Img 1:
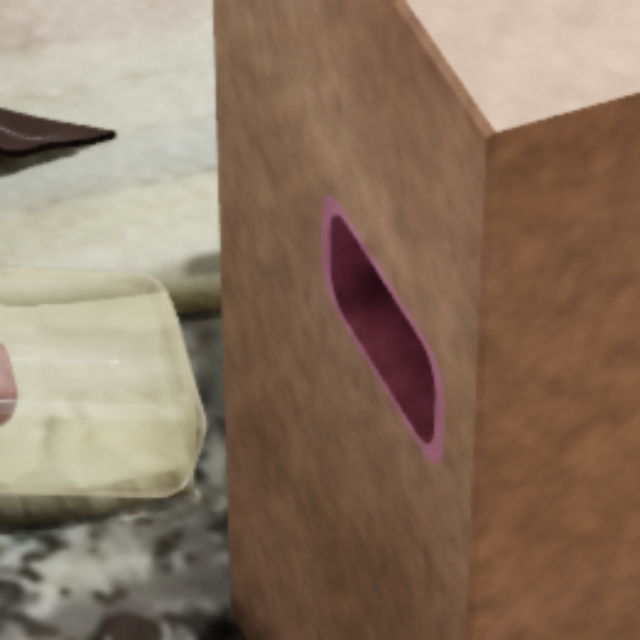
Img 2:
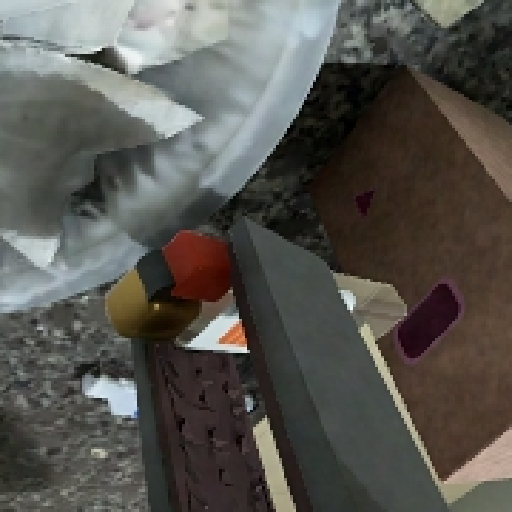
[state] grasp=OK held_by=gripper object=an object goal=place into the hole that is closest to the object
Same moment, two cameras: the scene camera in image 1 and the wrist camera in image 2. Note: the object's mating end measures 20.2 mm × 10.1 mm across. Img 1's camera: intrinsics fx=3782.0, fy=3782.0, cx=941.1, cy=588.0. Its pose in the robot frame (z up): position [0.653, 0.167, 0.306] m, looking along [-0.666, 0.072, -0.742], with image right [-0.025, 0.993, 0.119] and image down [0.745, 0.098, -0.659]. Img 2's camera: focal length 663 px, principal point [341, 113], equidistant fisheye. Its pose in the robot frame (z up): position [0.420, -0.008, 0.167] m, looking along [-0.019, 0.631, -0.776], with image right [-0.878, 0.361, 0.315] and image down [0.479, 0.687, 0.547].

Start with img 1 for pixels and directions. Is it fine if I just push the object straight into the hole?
No. Swing the object's rear end 18° down in the image and 4° away from the camera, pivoting on its leading end. Shift the object 2.7 mm away from the camera. Then slide it straight in.
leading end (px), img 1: [182, 385]
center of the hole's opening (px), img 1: [381, 328]
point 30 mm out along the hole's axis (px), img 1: [44, 429]
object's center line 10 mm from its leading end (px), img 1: [62, 380]
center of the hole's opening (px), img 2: [427, 322]
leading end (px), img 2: [374, 322]
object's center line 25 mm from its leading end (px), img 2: [314, 314]
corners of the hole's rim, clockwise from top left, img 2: [444, 278], [463, 311], [410, 364], [394, 331]
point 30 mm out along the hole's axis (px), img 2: [338, 303]
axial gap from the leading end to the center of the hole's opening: 18.6 mm
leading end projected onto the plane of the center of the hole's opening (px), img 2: [426, 332]
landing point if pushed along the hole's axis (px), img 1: [389, 323]
